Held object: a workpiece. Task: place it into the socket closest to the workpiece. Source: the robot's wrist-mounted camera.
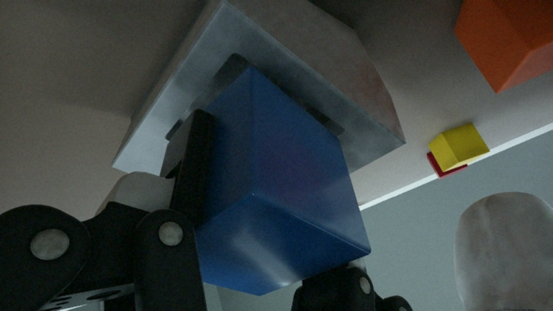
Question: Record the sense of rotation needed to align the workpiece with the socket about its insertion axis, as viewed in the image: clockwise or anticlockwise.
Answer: anticlockwise
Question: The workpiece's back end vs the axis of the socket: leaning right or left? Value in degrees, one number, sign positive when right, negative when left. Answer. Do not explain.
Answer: 5
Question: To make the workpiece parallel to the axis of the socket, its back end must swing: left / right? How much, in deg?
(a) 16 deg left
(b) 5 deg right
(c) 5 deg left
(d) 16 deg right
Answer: c
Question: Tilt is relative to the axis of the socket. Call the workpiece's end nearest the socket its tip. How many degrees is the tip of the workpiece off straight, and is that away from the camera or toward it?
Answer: 3°, away from the camera
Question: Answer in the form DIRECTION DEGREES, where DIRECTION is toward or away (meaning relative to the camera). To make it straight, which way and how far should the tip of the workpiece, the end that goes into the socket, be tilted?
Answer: toward 3
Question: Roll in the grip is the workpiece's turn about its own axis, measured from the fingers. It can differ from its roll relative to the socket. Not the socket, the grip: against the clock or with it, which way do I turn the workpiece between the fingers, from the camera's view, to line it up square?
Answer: against
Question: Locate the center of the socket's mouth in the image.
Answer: (252, 134)
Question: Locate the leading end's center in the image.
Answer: (254, 140)
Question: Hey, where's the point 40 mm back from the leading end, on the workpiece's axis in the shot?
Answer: (257, 232)
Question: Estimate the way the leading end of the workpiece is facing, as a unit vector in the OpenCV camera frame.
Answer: [-0.07, -0.74, 0.66]
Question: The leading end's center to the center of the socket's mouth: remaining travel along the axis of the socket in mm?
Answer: 3.4 mm
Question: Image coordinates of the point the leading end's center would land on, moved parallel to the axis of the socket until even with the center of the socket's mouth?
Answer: (255, 134)
